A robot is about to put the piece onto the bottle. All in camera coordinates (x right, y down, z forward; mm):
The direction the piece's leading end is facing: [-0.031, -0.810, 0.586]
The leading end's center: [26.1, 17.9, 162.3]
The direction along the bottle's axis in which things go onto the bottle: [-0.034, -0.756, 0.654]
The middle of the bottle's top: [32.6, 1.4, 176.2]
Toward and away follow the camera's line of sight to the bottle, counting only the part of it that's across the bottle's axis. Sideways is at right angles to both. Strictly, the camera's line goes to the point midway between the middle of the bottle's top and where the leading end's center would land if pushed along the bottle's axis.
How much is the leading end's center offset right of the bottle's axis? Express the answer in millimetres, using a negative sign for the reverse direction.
-7

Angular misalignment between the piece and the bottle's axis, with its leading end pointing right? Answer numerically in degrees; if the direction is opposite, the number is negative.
1

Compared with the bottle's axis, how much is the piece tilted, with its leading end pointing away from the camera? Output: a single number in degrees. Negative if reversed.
-5
